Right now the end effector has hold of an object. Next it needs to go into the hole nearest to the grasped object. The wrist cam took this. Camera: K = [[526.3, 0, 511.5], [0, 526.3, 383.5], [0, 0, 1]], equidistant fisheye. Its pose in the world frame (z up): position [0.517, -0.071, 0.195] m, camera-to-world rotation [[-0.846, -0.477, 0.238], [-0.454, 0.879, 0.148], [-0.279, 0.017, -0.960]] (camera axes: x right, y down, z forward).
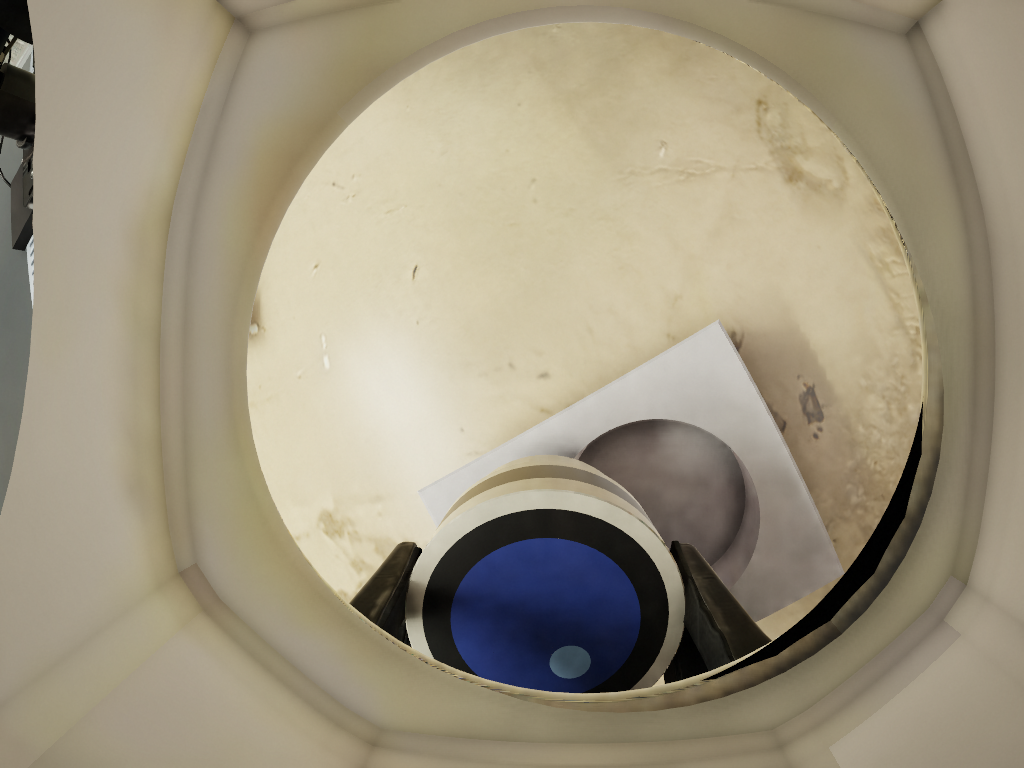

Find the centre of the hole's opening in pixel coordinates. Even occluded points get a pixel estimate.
(655, 525)
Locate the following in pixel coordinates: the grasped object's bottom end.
(545, 542)
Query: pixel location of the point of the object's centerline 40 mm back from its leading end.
(545, 610)
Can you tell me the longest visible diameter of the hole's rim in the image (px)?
209 px
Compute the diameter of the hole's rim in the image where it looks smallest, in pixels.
200 px
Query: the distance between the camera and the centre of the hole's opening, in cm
15.0 cm
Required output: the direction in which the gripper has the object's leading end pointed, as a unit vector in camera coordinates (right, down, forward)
[0.06, -0.05, 1.00]
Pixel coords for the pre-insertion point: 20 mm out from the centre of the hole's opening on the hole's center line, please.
(653, 547)
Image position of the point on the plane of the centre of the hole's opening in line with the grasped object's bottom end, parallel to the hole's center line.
(553, 531)
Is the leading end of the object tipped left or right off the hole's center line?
left
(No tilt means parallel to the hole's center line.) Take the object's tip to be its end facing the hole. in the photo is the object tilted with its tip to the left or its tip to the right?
left
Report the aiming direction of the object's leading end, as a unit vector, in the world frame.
[0.21, 0.07, -0.97]
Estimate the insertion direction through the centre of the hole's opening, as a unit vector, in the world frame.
[0.00, 0.00, -1.00]
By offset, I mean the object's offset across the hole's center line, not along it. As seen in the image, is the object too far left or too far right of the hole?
Too far left
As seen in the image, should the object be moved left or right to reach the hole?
Right
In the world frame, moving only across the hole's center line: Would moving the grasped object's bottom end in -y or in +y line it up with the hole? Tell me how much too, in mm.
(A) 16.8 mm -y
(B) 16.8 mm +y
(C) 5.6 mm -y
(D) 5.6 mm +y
A
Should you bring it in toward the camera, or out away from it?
In toward the camera
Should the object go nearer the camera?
Yes
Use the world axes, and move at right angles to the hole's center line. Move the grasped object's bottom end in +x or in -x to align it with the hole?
-x
